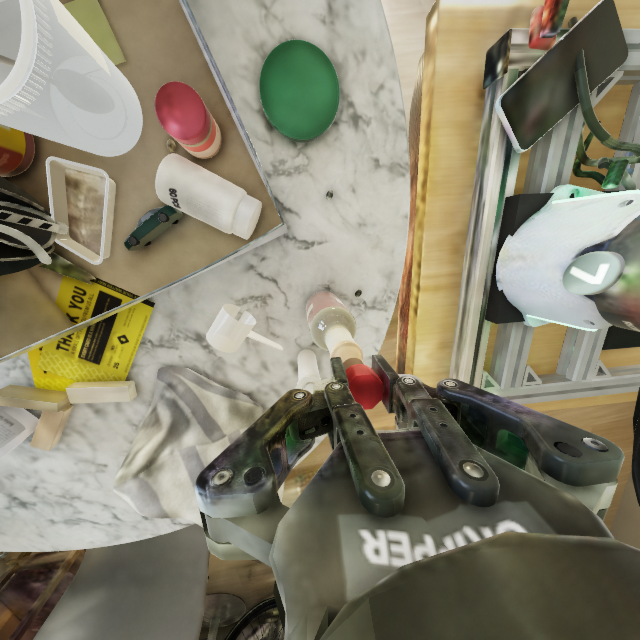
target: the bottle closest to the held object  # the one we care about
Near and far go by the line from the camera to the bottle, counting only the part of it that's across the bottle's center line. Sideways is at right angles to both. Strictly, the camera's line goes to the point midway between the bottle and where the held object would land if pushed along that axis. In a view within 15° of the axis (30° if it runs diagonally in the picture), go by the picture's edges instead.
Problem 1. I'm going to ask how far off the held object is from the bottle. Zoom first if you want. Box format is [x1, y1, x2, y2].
[300, 320, 400, 420]
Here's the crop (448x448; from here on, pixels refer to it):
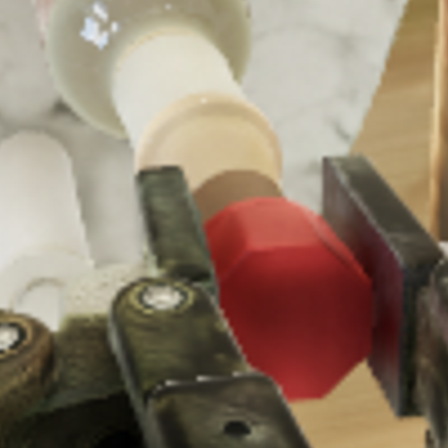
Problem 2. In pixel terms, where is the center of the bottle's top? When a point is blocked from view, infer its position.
(235, 218)
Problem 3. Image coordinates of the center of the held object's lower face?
(263, 273)
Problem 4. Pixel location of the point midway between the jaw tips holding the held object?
(247, 217)
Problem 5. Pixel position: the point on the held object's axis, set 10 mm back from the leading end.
(279, 307)
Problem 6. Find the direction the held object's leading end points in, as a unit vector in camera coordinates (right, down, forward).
[-0.06, -0.22, 0.97]
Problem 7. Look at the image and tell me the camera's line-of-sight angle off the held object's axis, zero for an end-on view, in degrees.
30
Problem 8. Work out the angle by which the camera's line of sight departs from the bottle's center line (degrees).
32
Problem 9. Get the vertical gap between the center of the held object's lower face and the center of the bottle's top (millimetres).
19.1
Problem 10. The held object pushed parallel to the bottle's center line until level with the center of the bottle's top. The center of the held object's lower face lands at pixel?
(232, 210)
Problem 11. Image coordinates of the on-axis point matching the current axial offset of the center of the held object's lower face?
(266, 282)
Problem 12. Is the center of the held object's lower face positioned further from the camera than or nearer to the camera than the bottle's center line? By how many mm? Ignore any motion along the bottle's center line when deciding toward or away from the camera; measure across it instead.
1.6 mm nearer
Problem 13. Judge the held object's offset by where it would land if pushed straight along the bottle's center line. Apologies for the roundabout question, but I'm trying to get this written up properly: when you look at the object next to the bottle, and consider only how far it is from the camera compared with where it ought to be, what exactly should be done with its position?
Move it farther from the camera
